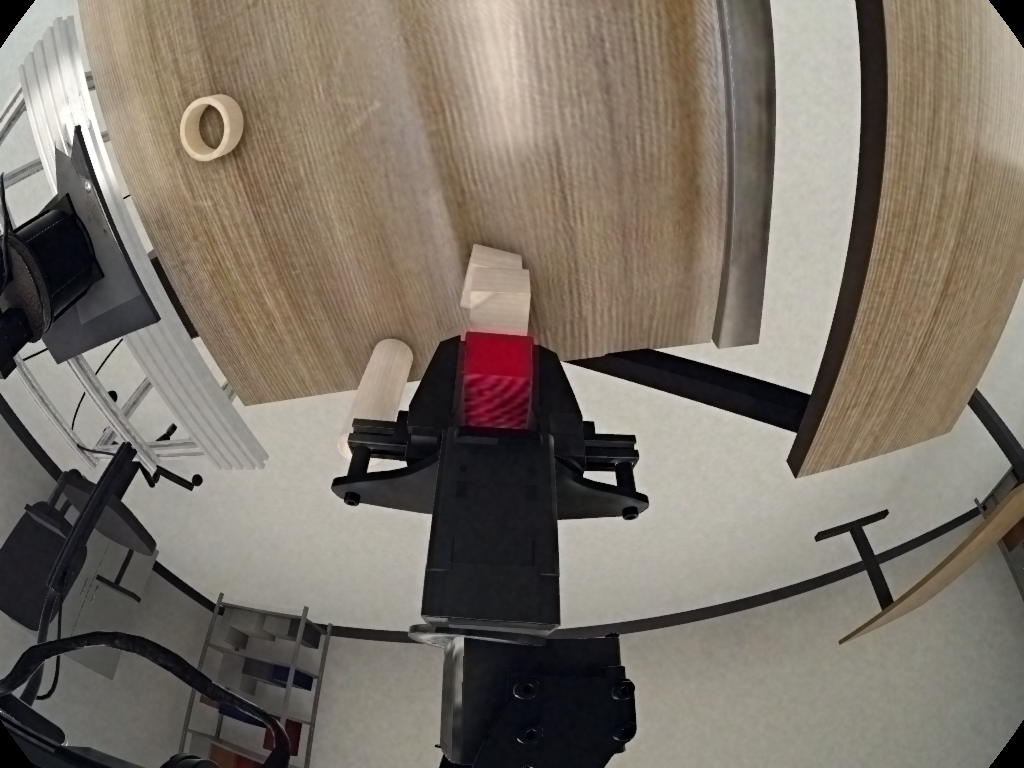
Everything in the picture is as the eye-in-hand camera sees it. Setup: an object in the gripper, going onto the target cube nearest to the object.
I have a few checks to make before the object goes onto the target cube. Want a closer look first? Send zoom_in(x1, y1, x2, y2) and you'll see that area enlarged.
zoom_in(410, 240, 620, 450)
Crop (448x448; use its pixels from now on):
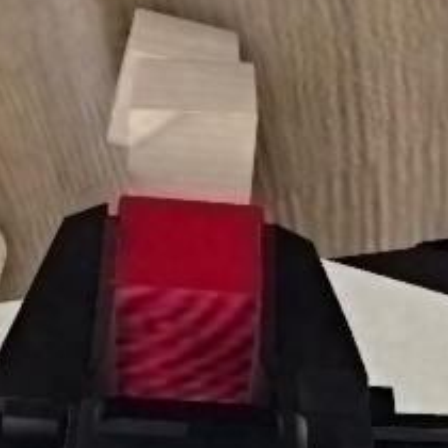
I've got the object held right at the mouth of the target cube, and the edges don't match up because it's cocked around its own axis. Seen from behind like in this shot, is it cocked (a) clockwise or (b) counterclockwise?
a
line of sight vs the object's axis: 34 degrees
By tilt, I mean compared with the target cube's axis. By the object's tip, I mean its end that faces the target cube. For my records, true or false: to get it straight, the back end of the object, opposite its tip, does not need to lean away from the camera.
False
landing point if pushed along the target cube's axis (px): [190, 166]
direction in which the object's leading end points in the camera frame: [-0.01, -0.60, 0.80]
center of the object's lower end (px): [186, 261]
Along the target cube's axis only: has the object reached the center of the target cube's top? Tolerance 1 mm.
no
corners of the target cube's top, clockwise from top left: [127, 109], [259, 115], [249, 221], [126, 215]
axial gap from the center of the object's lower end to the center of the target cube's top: 0.0368 m
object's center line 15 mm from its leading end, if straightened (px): [184, 309]
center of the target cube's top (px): [190, 167]
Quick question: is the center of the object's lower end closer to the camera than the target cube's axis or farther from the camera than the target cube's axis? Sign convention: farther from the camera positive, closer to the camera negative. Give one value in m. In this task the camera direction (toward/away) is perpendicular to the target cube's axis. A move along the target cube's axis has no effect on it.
-0.0001
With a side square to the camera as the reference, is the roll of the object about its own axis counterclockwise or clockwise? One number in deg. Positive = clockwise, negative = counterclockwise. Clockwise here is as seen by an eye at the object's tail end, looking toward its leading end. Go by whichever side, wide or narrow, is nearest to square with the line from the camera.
3
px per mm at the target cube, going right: 4.2
